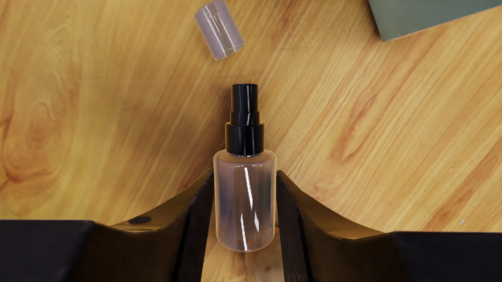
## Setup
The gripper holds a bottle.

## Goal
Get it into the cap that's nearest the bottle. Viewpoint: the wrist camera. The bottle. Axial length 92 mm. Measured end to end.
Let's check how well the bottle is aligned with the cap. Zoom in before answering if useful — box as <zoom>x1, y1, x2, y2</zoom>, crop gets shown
<zoom>180, 0, 350, 170</zoom>
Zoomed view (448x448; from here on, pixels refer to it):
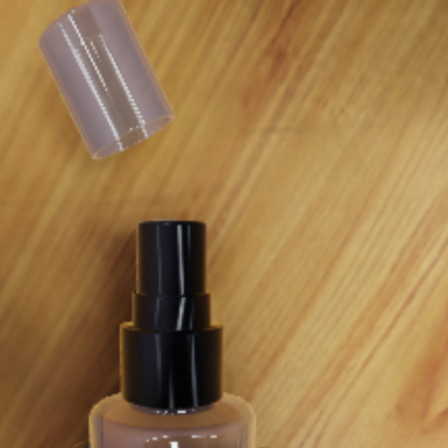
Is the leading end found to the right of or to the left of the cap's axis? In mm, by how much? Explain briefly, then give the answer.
Leading end at (171, 221), cap at (133, 137)
Gap along the axis ≈ 18.7 mm
Pushed straight in, it lands at (130, 135)
Its miss has a component of 1.7 px left
Scale that way ≈ 4.89 px/mm
Offset = 1.7 / 4.89 = 0.3 mm
Answer: 0.3 mm left
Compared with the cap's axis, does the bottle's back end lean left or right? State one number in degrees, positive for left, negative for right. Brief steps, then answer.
Leading end at (171, 221)
30 mm back along its center line: (172, 362)
If it were straight, that would be at (232, 347)
The difference has a component of 60.4 px left
At about 4.57 px/mm, that's 60.4 / 4.57 = 13.2 mm
Its back end leans asin(13.2 / 30) = 26° that way, so its leading end points right
Answer: 26
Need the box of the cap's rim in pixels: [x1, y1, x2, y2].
[96, 116, 171, 157]
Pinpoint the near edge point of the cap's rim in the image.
(130, 131)
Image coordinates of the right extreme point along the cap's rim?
(171, 118)
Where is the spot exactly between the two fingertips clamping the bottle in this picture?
(174, 437)
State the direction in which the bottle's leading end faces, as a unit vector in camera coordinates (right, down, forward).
[0.00, -0.98, -0.22]
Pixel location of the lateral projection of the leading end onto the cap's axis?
(173, 220)
